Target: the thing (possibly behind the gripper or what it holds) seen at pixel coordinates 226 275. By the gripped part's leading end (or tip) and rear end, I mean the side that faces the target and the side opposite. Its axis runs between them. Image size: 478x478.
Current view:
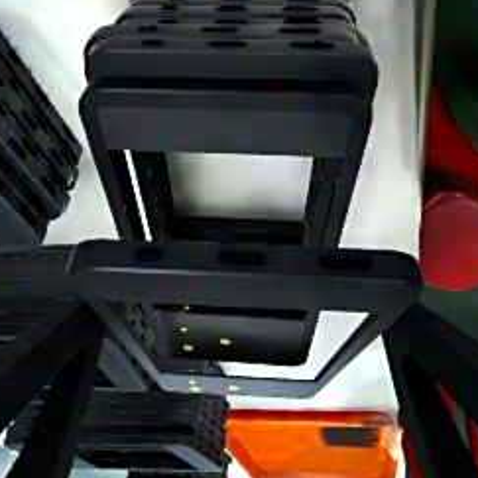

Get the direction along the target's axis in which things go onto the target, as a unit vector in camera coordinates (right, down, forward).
[0.09, -0.69, 0.72]
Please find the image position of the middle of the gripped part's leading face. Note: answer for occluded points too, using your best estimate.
(238, 341)
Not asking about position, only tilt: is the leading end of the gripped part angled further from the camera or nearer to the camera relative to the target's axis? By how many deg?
10° nearer
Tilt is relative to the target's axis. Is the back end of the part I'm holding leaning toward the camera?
No.
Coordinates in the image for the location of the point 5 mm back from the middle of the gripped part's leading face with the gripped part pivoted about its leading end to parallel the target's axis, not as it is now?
(238, 355)
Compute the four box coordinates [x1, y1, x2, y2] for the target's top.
[67, 87, 382, 369]
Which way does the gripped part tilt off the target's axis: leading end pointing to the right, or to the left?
left
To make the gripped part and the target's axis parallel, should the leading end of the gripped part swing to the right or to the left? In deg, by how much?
2° right
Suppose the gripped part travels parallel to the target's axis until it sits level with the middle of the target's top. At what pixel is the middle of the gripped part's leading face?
(241, 294)
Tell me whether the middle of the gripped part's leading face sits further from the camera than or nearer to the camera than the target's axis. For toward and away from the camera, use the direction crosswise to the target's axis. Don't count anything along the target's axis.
further
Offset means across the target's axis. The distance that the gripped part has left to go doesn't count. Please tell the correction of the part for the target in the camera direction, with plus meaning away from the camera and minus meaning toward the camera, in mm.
-12.9 mm
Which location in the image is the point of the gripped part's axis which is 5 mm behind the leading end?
(238, 356)
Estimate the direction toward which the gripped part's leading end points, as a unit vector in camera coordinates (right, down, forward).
[0.05, -0.81, 0.59]
